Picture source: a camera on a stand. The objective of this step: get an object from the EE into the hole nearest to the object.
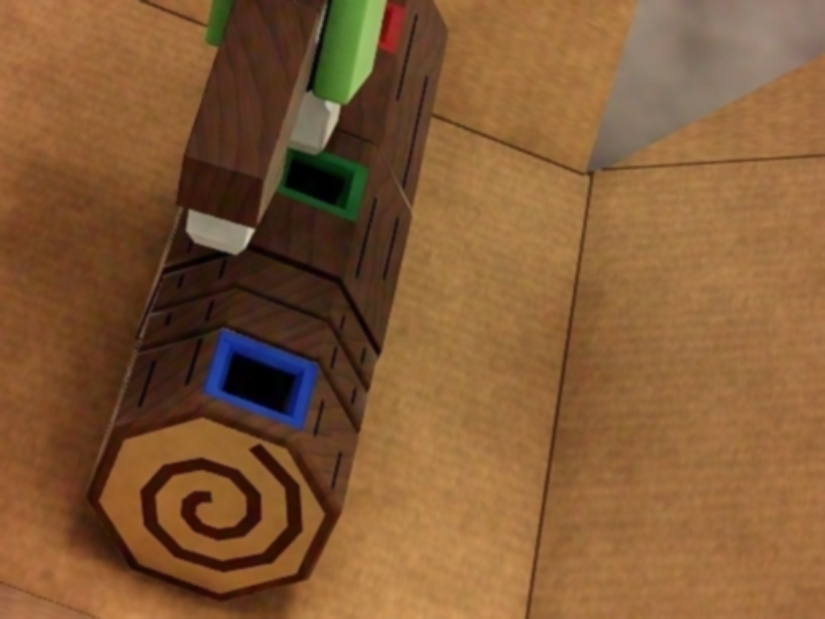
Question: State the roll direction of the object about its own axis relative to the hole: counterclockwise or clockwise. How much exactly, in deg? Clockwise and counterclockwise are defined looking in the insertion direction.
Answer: clockwise, 6°

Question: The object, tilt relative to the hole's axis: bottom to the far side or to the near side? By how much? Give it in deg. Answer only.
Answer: far side, 2°

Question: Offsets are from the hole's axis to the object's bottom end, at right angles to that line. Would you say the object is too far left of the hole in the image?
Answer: Yes

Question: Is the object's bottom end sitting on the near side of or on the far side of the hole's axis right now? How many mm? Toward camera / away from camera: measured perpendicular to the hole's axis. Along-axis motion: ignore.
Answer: far side, 1.0 mm
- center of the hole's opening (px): (317, 178)
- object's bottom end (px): (301, 139)
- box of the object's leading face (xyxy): [273, 121, 330, 158]
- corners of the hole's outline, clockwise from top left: (292, 149), (352, 172), (343, 207), (282, 184)
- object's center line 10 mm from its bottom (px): (309, 102)
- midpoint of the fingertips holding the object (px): (287, 45)
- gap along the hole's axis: 6.9 mm
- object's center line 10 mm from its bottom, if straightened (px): (317, 104)
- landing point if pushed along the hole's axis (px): (291, 164)
